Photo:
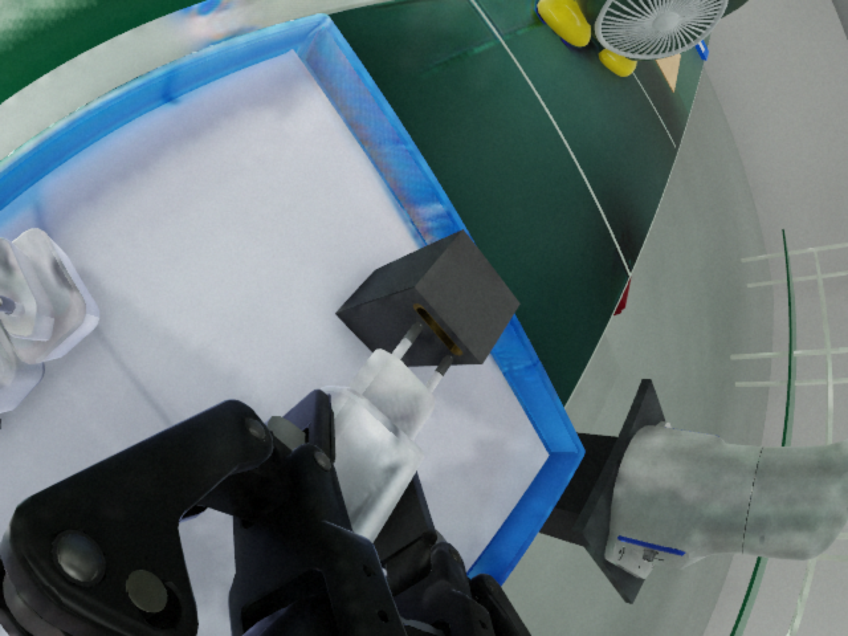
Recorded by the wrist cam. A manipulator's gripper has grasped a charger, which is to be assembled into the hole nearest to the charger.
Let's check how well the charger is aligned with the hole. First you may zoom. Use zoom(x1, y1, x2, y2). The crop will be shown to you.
zoom(270, 240, 550, 520)
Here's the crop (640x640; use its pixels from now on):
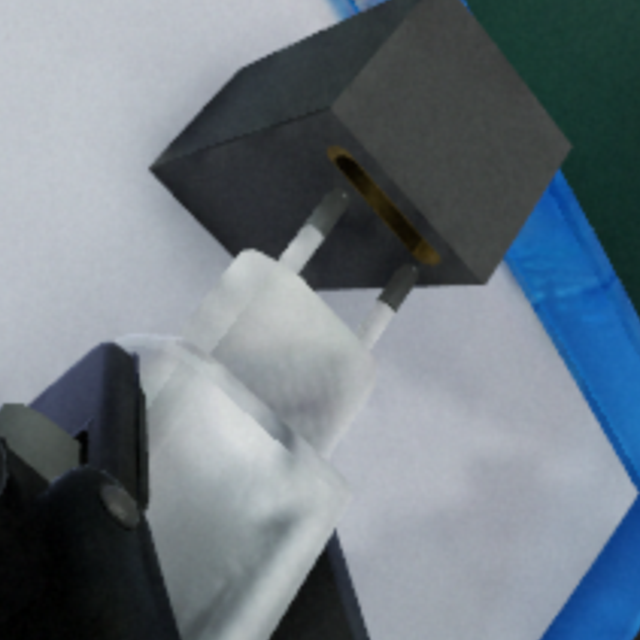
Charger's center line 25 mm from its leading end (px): (297, 345)

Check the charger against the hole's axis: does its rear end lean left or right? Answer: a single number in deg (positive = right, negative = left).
1
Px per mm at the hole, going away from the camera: 2.9
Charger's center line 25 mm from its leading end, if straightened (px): (294, 344)

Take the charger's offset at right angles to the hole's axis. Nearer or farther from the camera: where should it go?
nearer
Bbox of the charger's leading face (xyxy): [330, 182, 425, 273]
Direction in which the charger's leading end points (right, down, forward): [0.53, -0.70, 0.48]
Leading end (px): (379, 229)
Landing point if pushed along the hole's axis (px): (380, 227)
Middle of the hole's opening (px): (385, 207)
